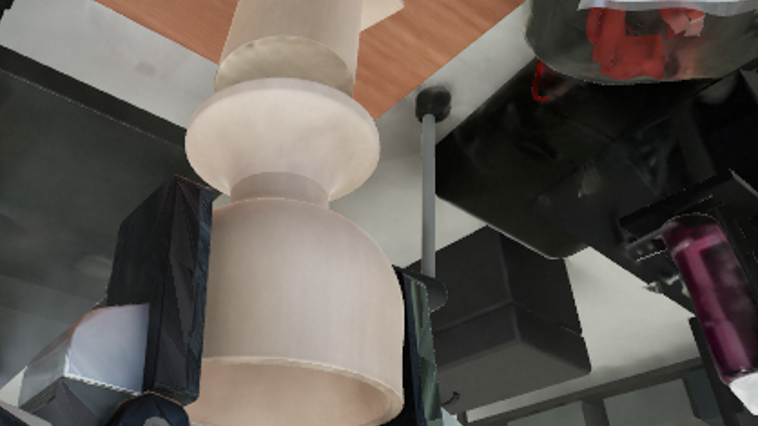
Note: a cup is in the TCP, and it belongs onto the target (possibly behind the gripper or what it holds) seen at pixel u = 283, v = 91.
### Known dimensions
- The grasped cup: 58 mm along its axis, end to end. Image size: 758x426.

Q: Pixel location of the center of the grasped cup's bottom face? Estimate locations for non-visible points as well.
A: [282, 140]

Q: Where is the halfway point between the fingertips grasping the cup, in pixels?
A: [280, 243]

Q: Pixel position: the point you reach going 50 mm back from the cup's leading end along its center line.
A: [270, 363]

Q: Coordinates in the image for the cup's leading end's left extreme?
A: [187, 137]

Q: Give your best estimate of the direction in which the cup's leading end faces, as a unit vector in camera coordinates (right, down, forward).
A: [0.06, -0.86, 0.50]

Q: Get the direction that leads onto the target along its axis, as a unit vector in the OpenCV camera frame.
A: [0.03, -0.83, 0.55]

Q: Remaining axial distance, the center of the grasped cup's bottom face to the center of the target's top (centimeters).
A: 1.2 cm

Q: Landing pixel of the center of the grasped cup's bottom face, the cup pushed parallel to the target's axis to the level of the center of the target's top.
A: [282, 98]

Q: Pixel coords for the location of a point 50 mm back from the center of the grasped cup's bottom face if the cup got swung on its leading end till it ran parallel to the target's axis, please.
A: [280, 358]

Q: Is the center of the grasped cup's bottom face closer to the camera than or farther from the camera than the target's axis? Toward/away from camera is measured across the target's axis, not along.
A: Farther

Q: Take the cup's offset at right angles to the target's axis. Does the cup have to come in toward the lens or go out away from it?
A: in

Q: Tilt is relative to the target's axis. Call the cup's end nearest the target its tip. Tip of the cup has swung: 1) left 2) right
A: 2

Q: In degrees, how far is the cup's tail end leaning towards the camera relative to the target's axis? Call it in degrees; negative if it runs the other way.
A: -3

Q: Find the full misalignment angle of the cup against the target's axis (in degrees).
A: 4°
